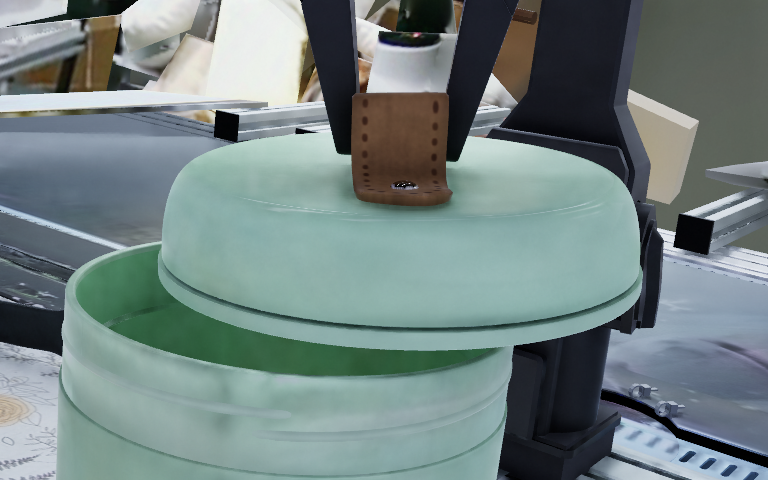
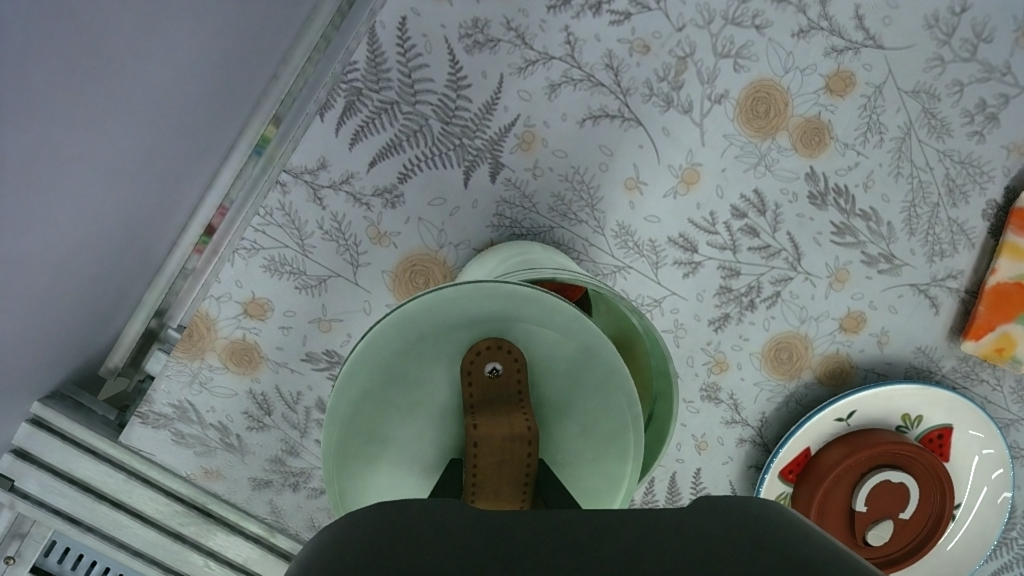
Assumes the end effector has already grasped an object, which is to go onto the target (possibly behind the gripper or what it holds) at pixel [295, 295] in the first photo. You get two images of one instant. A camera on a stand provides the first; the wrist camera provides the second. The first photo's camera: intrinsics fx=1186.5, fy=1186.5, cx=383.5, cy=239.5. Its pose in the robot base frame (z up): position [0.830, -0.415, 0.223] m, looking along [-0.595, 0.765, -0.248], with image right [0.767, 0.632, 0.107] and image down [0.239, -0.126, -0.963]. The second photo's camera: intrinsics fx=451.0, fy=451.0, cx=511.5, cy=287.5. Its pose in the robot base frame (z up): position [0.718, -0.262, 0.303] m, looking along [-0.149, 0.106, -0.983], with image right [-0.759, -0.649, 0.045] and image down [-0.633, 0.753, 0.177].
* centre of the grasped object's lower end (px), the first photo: (399, 268)
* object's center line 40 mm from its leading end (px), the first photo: (405, 99)
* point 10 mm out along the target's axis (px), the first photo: (298, 254)
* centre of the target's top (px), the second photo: (547, 409)
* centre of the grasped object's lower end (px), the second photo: (486, 428)
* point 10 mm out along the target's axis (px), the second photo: (550, 421)
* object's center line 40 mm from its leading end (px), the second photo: (495, 494)
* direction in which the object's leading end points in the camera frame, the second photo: [-0.12, -0.17, 0.98]
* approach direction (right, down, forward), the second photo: [-0.05, -0.18, 0.98]
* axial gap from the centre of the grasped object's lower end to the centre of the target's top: 8.3 mm
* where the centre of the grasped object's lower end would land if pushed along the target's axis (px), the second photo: (486, 417)
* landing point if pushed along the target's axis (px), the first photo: (395, 301)
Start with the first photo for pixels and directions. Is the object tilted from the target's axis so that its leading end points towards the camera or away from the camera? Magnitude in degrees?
away, 1°
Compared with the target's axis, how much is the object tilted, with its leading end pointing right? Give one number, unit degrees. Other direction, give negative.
+4
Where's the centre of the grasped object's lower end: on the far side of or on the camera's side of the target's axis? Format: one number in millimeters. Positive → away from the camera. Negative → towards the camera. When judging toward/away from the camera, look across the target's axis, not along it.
+3.6
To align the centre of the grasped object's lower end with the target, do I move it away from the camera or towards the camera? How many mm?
towards, 3.6 mm
